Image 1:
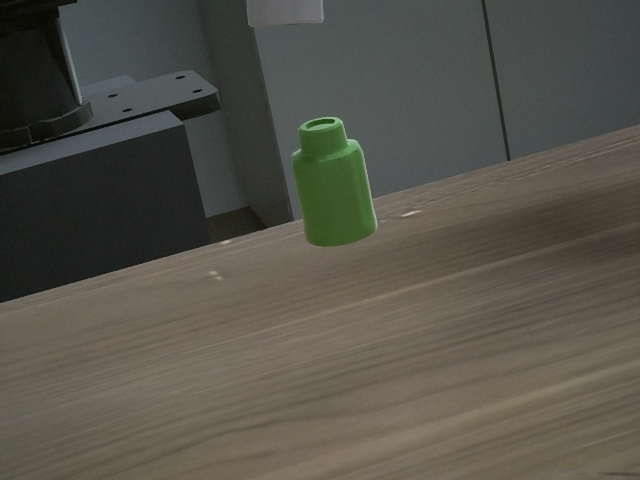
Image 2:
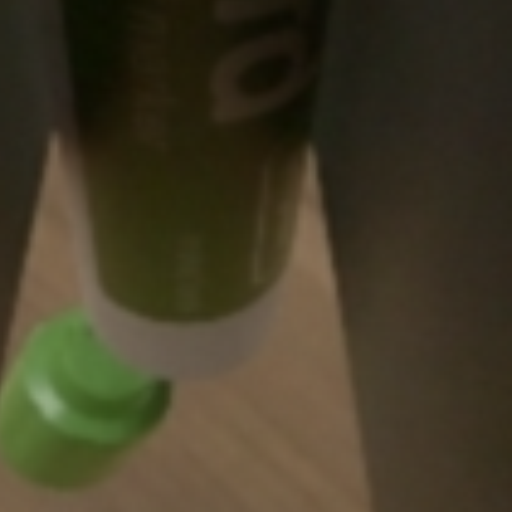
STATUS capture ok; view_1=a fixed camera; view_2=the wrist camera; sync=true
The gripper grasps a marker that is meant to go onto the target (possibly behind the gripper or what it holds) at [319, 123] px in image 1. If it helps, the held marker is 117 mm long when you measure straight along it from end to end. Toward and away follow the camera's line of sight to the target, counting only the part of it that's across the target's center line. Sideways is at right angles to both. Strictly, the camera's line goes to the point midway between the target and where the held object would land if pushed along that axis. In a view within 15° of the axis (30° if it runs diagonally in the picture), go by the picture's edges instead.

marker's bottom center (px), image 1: (286, 24)
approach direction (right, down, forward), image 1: [0.19, 0.92, 0.34]
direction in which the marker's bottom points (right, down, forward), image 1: [0.06, 0.99, 0.11]
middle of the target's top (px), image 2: (114, 353)
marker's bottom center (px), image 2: (184, 294)
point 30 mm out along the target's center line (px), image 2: (196, 233)
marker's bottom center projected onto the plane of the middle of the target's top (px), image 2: (119, 382)
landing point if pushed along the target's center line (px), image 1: (306, 124)
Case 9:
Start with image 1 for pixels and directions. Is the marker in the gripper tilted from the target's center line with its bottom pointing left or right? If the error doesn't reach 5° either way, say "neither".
left
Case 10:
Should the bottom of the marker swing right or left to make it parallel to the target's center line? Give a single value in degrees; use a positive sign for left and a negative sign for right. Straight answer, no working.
-8
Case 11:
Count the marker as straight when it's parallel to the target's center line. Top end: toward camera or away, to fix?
toward
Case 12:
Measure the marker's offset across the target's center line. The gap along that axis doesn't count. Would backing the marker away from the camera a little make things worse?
Yes
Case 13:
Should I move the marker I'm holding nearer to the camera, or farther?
I should move it nearer.
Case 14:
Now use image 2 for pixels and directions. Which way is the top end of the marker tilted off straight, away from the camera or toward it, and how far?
Toward the camera, 8 degrees
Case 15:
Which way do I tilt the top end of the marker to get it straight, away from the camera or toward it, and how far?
Away from the camera, 8 degrees
